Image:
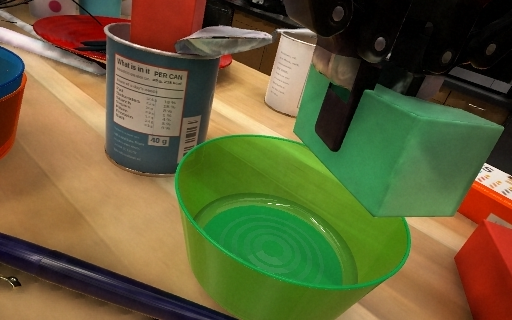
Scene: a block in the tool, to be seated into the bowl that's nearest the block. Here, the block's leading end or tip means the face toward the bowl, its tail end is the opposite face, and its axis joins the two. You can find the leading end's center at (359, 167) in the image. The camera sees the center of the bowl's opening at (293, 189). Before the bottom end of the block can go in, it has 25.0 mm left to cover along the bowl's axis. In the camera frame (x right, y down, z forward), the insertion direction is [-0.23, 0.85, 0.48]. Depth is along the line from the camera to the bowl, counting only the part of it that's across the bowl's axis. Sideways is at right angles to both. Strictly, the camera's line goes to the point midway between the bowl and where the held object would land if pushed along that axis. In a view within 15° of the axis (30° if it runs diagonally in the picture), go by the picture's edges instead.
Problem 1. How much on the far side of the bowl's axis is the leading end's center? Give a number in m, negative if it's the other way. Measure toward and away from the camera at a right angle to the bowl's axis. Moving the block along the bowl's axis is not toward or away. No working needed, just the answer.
-0.0013

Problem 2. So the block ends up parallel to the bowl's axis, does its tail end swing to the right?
yes

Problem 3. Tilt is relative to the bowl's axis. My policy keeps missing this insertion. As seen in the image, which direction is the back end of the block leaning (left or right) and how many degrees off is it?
Left, 3 degrees

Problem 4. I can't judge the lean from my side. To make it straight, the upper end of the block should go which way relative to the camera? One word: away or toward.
toward

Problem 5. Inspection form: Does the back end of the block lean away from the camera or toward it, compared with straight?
The back end leans 3° away from the camera.

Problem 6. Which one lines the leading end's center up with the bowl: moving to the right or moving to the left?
left

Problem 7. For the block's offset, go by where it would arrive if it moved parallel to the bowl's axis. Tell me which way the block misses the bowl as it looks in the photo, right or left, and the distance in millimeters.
Right, 24.8 millimeters
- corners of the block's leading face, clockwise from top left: (291, 132), (351, 137), (454, 217), (373, 219)
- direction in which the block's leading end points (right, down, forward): [-0.20, 0.88, 0.43]
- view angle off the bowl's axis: 58°
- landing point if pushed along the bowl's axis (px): (339, 209)
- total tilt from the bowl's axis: 4°
